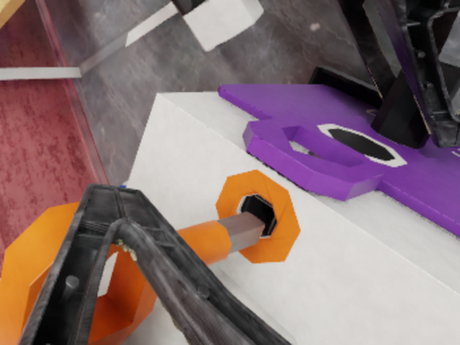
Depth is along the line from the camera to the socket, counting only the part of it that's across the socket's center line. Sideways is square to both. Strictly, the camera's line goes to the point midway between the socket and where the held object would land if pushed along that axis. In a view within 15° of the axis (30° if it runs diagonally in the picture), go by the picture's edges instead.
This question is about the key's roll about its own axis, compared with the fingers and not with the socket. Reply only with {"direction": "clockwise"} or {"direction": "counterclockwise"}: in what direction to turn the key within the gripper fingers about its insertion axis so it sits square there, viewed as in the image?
{"direction": "clockwise"}
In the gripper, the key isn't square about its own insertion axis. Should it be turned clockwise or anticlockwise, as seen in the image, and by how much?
clockwise, 13°
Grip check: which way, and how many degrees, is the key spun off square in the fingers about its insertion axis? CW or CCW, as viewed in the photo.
CCW 13°
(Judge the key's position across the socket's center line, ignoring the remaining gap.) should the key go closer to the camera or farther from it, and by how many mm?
farther from the camera, 2.6 mm
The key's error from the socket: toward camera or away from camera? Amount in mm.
Toward camera, 2.6 mm.
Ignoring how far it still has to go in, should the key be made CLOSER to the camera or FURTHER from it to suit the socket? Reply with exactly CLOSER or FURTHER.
FURTHER
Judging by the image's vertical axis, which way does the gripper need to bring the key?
Up
